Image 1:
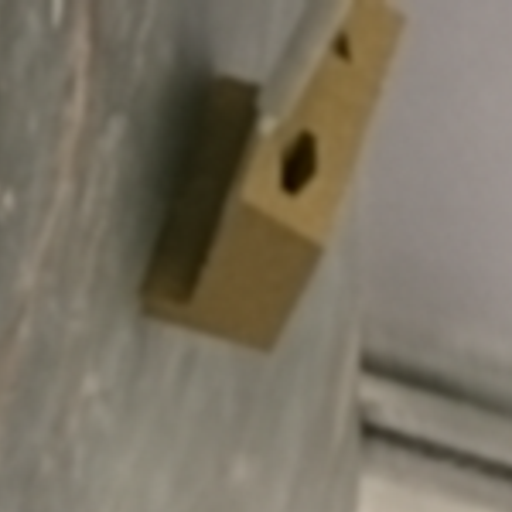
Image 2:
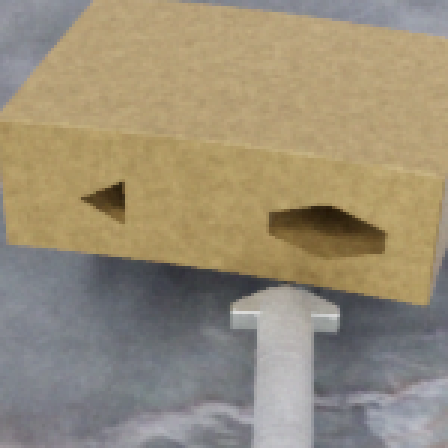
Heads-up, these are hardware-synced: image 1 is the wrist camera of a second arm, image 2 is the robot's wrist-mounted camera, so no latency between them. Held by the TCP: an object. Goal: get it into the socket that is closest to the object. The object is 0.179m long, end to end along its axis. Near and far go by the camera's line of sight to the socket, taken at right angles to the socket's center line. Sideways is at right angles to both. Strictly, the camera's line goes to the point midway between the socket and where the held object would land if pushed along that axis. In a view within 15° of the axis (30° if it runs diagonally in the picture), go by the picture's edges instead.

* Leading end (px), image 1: (269, 112)
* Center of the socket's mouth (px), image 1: (298, 162)
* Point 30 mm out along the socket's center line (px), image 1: (341, 72)
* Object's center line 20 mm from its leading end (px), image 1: (291, 71)
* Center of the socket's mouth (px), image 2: (326, 232)
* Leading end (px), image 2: (285, 294)
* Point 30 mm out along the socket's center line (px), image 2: (271, 364)
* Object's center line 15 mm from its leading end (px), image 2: (284, 360)
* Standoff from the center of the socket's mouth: 3.0 mm
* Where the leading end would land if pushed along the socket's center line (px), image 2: (290, 282)
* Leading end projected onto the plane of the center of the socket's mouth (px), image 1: (265, 121)
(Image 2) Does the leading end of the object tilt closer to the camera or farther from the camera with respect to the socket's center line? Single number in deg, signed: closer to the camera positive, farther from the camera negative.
-4
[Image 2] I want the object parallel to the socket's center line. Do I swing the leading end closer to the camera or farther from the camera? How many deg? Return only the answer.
4° closer
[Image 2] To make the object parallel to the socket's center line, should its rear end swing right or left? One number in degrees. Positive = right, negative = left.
-12
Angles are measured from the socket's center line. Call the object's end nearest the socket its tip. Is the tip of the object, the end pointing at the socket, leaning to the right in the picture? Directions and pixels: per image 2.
No
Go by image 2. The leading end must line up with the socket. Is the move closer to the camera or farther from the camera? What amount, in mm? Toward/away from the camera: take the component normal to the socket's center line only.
10.0 mm closer
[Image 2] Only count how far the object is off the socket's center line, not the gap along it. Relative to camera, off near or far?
Far
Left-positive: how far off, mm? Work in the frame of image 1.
9.5 mm
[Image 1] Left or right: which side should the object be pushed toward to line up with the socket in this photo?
right
